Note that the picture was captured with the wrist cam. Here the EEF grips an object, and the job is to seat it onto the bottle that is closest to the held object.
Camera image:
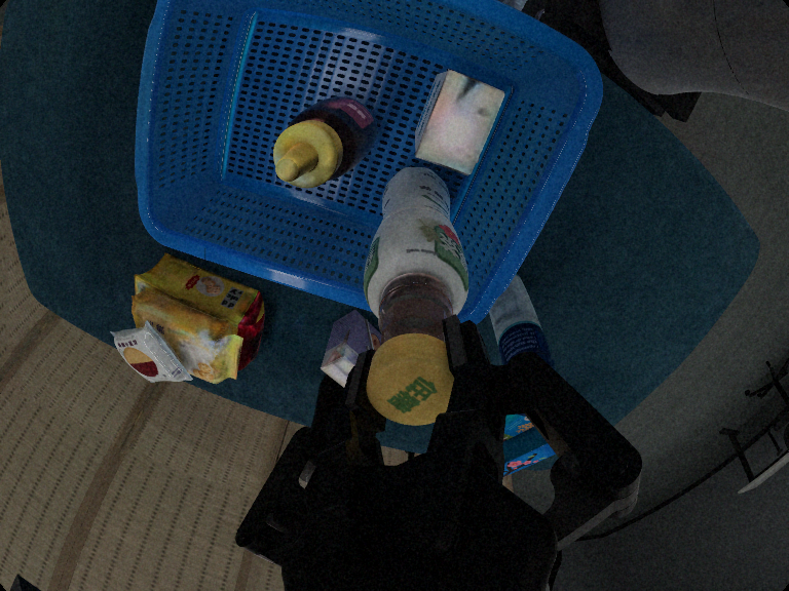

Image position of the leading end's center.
[415, 370]
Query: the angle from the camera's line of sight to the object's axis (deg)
38 degrees
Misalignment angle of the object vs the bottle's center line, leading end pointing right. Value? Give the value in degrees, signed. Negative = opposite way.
2
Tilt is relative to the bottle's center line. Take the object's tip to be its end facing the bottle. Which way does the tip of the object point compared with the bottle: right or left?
Right
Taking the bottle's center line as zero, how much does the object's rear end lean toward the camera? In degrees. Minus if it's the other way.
10
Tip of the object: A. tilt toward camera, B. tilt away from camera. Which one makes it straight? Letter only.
A
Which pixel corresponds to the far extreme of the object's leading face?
[414, 402]
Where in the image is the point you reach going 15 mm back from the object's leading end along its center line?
[413, 392]
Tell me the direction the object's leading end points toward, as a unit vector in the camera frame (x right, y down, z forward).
[0.10, -0.43, 0.90]
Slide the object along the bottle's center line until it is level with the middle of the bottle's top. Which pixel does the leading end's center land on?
[415, 342]
